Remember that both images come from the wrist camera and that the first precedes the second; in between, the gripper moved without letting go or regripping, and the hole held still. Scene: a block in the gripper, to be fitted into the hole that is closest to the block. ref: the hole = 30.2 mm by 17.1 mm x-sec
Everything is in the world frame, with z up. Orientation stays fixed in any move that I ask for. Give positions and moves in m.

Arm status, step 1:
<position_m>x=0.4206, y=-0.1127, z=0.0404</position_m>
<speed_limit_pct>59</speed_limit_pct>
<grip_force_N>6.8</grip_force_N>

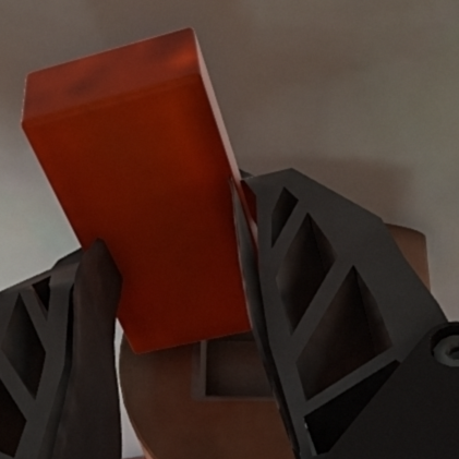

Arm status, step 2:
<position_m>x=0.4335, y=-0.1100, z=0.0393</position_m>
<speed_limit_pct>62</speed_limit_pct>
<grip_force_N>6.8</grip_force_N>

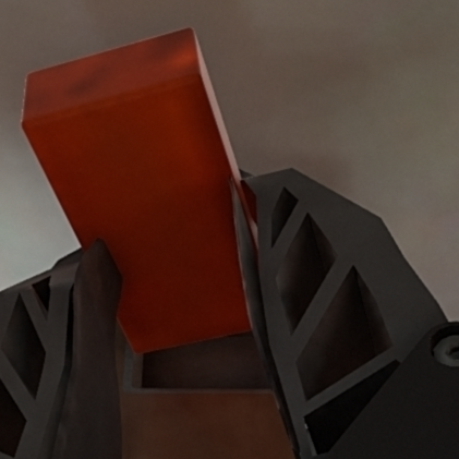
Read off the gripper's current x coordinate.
0.4335 m
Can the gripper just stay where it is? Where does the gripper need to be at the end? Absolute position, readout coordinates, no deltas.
x=0.4335, y=-0.1100, z=0.0393
